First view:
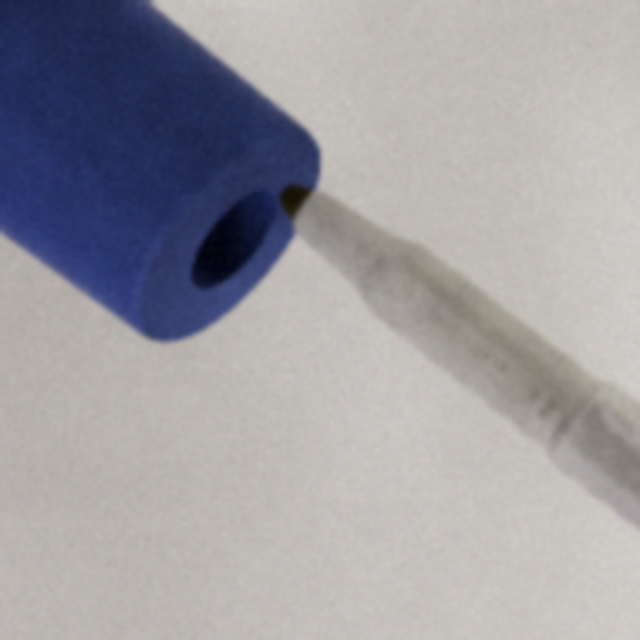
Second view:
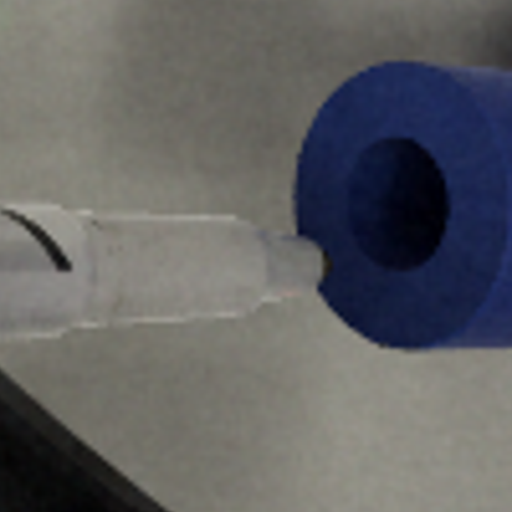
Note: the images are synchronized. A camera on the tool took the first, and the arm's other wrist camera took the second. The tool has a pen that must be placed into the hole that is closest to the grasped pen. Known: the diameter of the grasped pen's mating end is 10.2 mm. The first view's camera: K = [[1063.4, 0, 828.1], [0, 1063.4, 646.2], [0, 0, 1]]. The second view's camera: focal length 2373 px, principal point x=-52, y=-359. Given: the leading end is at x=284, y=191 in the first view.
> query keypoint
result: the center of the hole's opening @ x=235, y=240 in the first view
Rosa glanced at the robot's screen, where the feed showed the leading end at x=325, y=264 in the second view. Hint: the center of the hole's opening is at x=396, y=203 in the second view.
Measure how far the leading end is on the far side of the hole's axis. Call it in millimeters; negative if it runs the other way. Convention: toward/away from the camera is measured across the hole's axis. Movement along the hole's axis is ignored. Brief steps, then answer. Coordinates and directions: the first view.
The first view: leading end at x=284, y=191, hole at x=235, y=240
The second view: leading end at x=325, y=264, hole at x=396, y=203
Let g be the gap along the axis, d the offset away from the first view's camera, and s the offset downward in the first view
s ≈ -6.2 mm
In the first view it looks 0.6 mm out along the axis: 0.94 g + 0.33 d + 0.01 s = 0.6
In the second view it looks 5.3 mm across the axis (down is positive): -1.0 d - 0.06 s = 5.3
Solving: g = 2.4 mm, d = -4.9 mm
Answer: -4.9
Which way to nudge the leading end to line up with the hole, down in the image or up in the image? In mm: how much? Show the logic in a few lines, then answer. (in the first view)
Leading end at x=284, y=191, hole at x=235, y=240
Gap along the axis ≈ 2.4 mm
Pushed straight in, it lands at x=260, y=172
Its miss has a component of 68.6 px up in the image
Scale that way ≈ 11.09 px/mm
Offset = 68.6 / 11.09 = 6.2 mm
Answer: down, 6.2 mm
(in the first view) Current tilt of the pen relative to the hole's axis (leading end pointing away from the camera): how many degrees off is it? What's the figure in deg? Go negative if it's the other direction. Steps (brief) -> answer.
If it were straight, the pen would be seen about 71° from end-on
It's seen about 70° from end-on
Its tail end leans 71 - 70 = 1° towards the camera, so its leading end points away from the camera
Answer: 1
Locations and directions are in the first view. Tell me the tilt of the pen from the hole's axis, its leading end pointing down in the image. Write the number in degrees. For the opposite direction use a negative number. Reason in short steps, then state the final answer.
Leading end at x=284, y=191
30 mm back along its center line: x=565, y=409
If it were straight, that would be at x=564, y=411
The difference has a component of 2.8 px up in the image
At about 10.48 px/mm, that's 2.8 / 10.48 = 0.3 mm
Its tail end leans asin(0.3 / 30) = 1° that way, so its leading end points down in the image
Answer: 1
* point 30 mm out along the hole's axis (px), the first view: x=507, y=448
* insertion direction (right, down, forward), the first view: [-0.76, -0.59, -0.25]
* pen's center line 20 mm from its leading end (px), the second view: x=157, y=267
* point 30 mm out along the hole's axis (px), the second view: x=142, y=194
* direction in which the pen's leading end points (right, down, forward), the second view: [0.78, 0.15, 0.61]
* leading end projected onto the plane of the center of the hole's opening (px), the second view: x=344, y=264
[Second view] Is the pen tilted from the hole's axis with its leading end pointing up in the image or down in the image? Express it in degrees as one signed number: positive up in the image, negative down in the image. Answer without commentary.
1
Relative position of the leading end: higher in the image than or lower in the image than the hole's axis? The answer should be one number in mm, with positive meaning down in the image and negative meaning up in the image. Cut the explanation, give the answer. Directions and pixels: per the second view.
5.2
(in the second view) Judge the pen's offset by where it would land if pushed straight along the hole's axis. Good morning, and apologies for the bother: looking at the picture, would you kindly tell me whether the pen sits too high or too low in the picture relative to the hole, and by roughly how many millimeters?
Too low, by 5.2 mm
